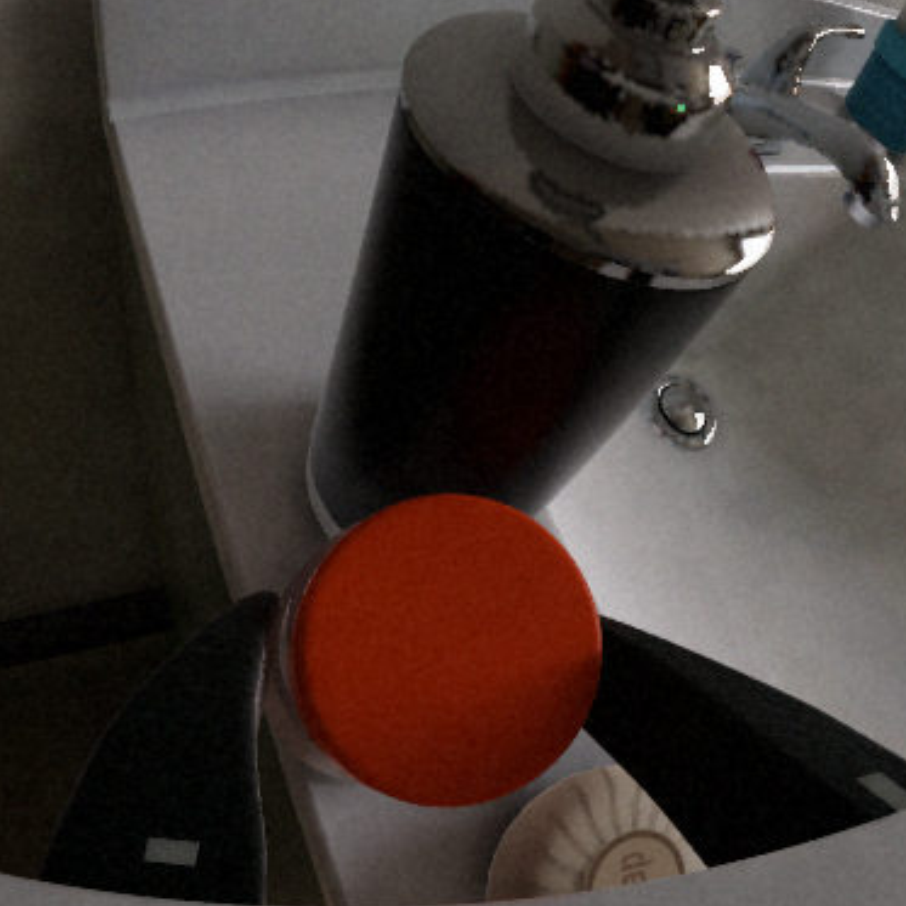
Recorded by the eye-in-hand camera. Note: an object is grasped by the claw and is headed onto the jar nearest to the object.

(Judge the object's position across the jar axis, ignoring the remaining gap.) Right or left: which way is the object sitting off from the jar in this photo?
right

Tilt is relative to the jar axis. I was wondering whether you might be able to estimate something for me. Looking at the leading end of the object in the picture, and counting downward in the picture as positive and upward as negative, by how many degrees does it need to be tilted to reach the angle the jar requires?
+6.7°

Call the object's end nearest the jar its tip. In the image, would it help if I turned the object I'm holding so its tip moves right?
No

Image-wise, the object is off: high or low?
Low
